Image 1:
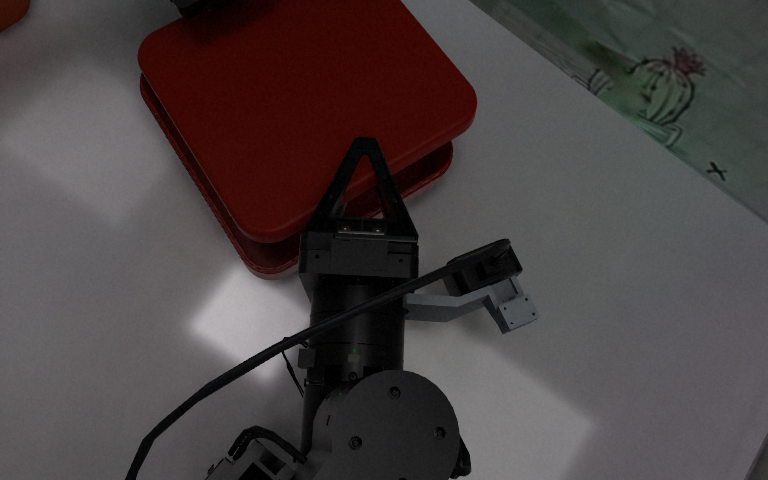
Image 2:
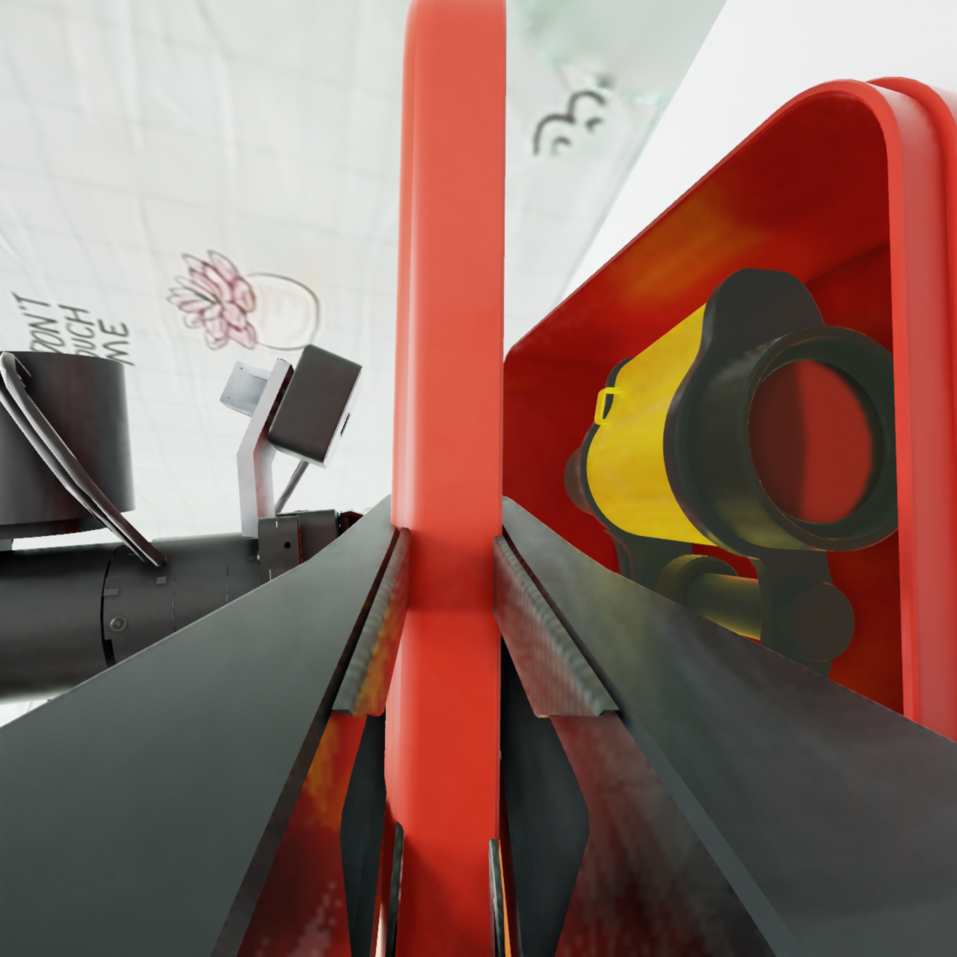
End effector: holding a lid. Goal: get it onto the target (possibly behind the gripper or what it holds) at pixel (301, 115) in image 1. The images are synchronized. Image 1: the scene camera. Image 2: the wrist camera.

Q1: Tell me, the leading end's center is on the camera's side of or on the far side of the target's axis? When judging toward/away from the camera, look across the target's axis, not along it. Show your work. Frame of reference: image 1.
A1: Image 1: leading end at (306, 85), target at (301, 115)
Image 2: leading end at (480, 559), target at (587, 597)
Let g be the gap along the axis, d the offset away from image 1's camera, and s the offset to the right in image 1
s ≈ 2.1 mm
In image 1 it looks 20.8 mm out along the axis: 0.34 g + 0.94 d - 0.01 s = 20.8
In image 2 it looks 27.9 mm out along the axis: 0.9 g + 0.33 d - 0.29 s = 27.9
Solving: g = 27.2 mm, d = 12.3 mm
Answer: far side

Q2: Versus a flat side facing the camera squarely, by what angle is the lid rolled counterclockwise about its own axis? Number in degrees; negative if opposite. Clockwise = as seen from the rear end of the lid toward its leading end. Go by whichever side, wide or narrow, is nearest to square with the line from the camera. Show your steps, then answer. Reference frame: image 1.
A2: Across its leading end, its midline runs from (189, 149) to (414, 26)
Square to the camera, that would run from (176, 110) to (432, 60)
So it's rolled about 21° counterclockwise
Answer: 21

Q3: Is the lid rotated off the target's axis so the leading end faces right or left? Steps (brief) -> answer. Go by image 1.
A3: Leading end at (306, 85)
10 mm back along its center line: (304, 77)
If it were straight, that would be at (306, 79)
The difference has a component of 2.4 px left
At about 1.48 px/mm, that's 2.4 / 1.48 = 1.6 mm
Its rear end leans asin(1.6 / 10) = 9° that way, so its leading end points right
Answer: right

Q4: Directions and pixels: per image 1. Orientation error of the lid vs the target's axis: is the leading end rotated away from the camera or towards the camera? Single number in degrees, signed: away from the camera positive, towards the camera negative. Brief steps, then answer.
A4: Leading end at (306, 85)
10 mm back along its center line: (304, 77)
If it were straight, that would be at (306, 79)
The difference has a component of 2.6 px away from the camera
At about 1.38 px/mm, that's 2.6 / 1.38 = 1.9 mm
Its rear end leans asin(1.9 / 10) = 11° that way, so its leading end points towards the camera
Answer: -11

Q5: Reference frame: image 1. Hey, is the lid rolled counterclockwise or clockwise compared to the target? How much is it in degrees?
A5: 0 degrees
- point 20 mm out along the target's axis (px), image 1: (301, 105)
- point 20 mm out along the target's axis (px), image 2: (515, 596)
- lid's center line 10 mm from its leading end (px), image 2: (442, 559)
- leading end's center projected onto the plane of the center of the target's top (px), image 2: (574, 562)
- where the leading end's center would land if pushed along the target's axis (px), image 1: (305, 100)
